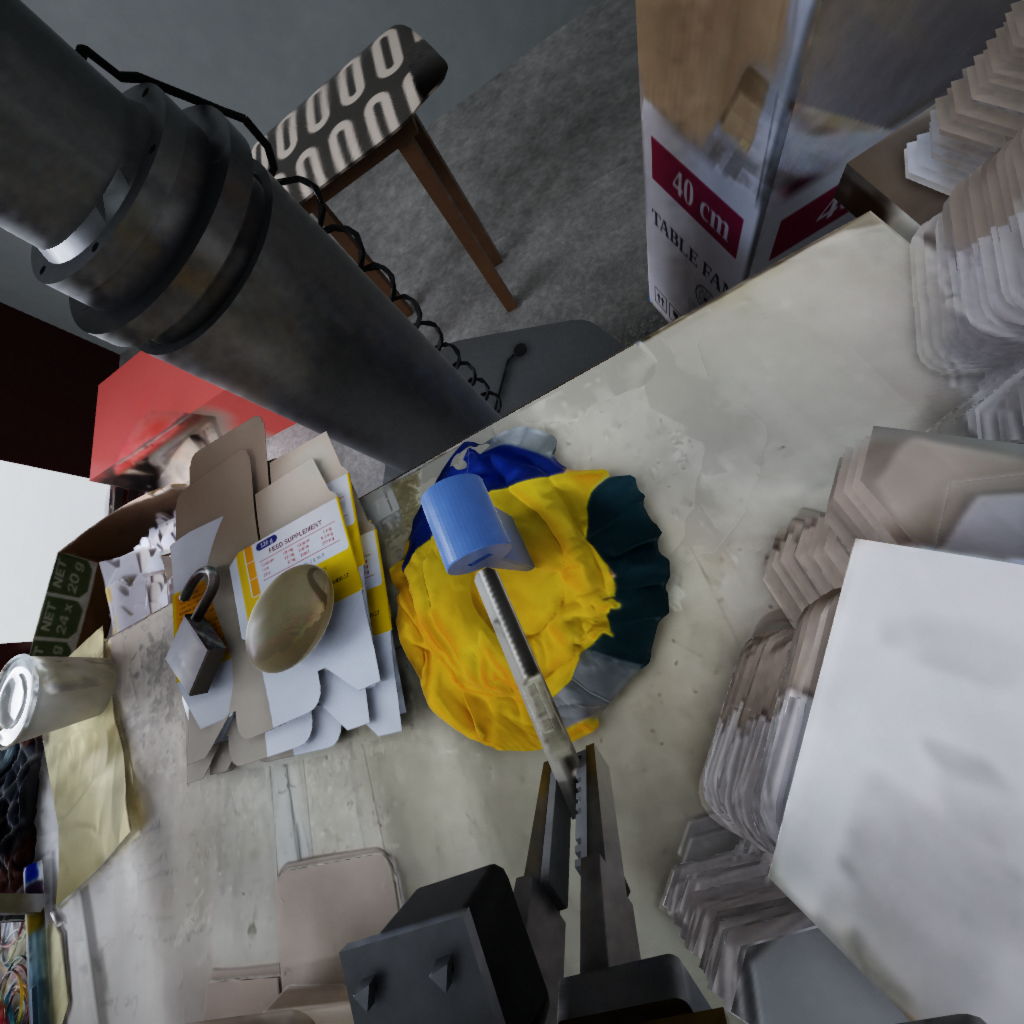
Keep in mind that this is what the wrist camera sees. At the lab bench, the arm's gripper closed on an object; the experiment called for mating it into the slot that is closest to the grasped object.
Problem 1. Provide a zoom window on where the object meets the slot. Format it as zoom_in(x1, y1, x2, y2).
zoom_in(440, 520, 560, 640)
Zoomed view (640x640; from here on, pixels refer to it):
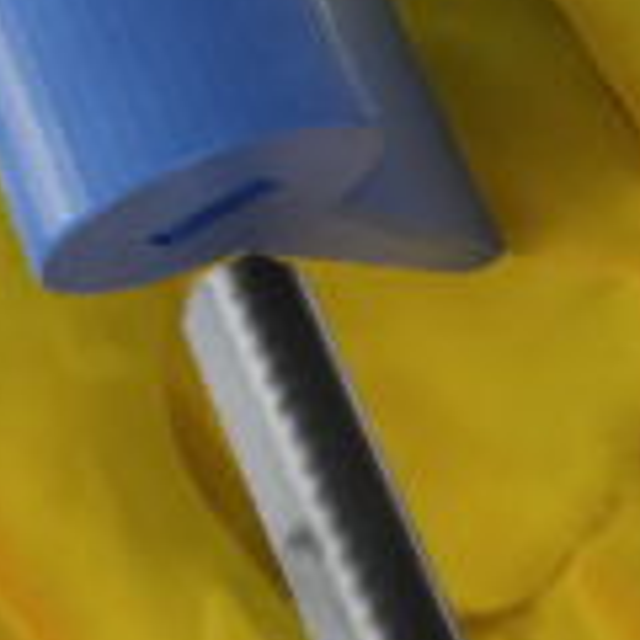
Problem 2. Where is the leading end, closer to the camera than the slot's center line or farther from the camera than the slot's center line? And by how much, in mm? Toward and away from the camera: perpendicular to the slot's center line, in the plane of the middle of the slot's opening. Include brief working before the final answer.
Leading end at [231, 268], slot at [214, 213]
Gap along the axis ≈ 2.8 mm
Pushed straight in, it lands at [218, 238]
Its miss has a component of 24.7 px farther from the camera
Scale that way ≈ 3.28 px/mm
Offset = 24.7 / 3.28 = 7.5 mm
So: 7.5 mm farther
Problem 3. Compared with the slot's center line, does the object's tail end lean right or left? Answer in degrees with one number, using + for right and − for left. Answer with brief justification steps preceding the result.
Leading end at [231, 268]
30 mm back along its center line: [376, 611]
If it were straight, that would be at [372, 613]
The difference has a component of 4.3 px right
At about 12.83 px/mm, that's 4.3 / 12.83 = 0.3 mm
Its tail end leans asin(0.3 / 30) = 1° that way, so its leading end points left
So: 1
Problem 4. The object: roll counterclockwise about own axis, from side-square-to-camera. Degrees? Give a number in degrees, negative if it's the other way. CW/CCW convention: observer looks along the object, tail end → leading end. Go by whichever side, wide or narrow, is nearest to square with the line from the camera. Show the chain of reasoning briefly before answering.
Across its leading end, its midline runs from [191, 290] to [271, 245]
Square to the camera, that would run from [186, 288] to [276, 248]
So it's rolled about 23° counterclockwise
So: 23
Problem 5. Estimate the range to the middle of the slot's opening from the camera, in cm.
17.2 cm
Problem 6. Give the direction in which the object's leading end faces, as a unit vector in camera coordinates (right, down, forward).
[-0.41, -0.85, 0.33]
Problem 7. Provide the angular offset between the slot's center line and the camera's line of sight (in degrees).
74
